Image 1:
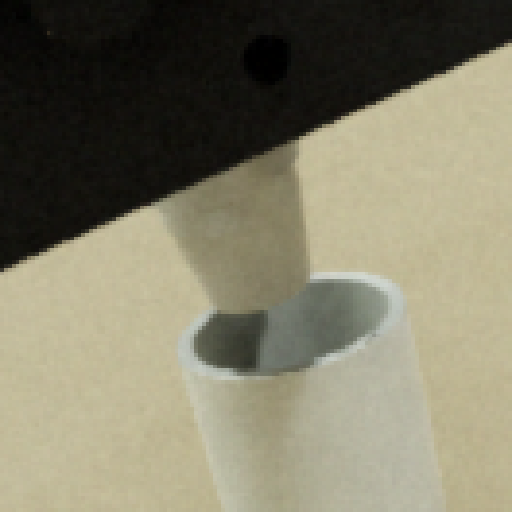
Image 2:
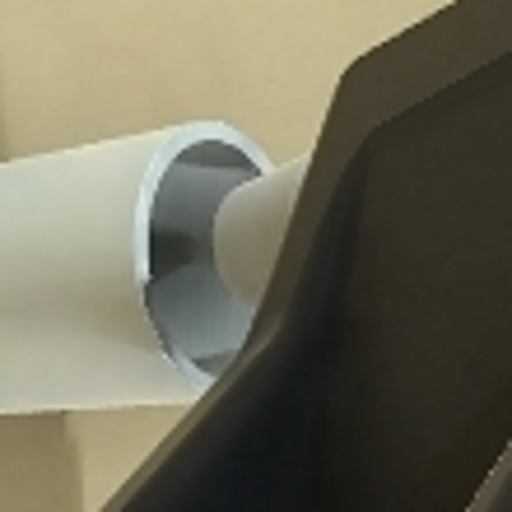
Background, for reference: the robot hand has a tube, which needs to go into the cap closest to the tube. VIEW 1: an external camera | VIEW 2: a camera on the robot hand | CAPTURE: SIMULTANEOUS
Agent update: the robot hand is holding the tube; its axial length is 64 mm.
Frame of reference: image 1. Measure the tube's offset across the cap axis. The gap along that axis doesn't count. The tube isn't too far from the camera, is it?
No, it isn't.
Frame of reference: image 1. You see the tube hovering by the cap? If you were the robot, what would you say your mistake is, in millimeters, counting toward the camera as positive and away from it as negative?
+1.0 mm
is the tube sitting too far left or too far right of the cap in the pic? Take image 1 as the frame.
too far left
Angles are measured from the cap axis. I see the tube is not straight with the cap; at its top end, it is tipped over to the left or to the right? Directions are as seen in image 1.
It is tipped to the left.
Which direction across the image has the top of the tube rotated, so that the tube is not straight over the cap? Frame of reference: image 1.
Left
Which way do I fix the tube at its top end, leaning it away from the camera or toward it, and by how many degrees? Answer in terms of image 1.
Away from the camera, 3°
